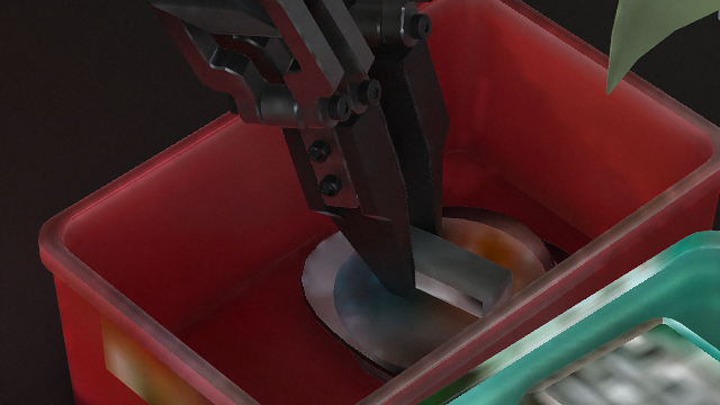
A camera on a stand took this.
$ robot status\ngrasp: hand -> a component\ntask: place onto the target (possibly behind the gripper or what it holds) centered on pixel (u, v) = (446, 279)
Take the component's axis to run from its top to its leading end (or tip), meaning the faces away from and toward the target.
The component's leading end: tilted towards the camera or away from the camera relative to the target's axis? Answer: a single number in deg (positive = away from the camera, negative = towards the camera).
1
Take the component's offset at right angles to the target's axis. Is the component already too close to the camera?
Yes
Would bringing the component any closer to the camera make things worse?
Yes
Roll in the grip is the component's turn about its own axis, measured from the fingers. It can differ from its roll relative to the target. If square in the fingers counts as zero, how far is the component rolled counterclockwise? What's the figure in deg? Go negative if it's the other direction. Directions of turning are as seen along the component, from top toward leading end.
-6
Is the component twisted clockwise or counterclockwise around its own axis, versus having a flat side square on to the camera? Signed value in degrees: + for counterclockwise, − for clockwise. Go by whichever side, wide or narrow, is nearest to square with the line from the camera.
-29
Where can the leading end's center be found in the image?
(439, 281)
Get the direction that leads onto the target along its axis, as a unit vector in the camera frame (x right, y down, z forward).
[-0.01, 0.73, 0.68]
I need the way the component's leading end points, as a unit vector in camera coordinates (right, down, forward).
[-0.03, 0.72, 0.69]
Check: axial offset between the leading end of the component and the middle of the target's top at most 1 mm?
No
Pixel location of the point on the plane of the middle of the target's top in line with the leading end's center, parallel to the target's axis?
(438, 295)
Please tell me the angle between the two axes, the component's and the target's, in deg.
1
